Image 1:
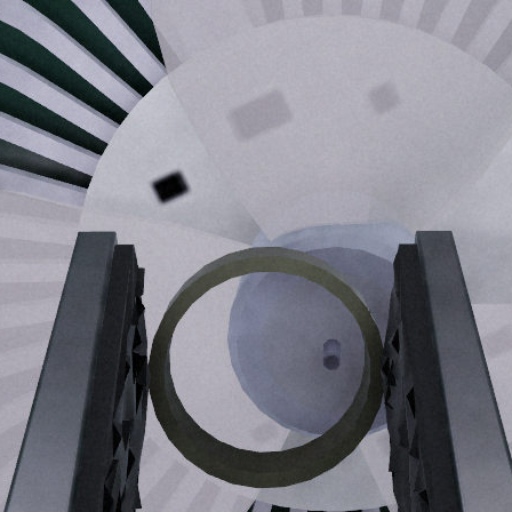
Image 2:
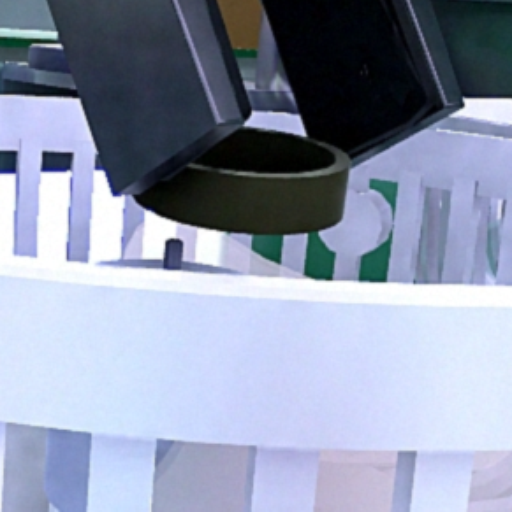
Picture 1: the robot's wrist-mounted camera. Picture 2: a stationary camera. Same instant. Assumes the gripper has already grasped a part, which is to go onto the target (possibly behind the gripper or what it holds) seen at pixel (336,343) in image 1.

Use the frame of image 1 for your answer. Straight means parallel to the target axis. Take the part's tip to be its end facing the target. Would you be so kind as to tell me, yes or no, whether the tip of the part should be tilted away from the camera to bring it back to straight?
No
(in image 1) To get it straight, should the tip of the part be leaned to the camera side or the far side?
Lean it 6° to the camera side.
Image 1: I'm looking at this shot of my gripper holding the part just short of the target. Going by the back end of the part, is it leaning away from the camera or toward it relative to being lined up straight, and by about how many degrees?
Toward the camera, 6°
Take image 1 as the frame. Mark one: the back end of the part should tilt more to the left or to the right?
left
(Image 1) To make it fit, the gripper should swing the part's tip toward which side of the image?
Right
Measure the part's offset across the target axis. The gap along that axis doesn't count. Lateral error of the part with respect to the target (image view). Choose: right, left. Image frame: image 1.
Left
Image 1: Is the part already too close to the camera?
Yes
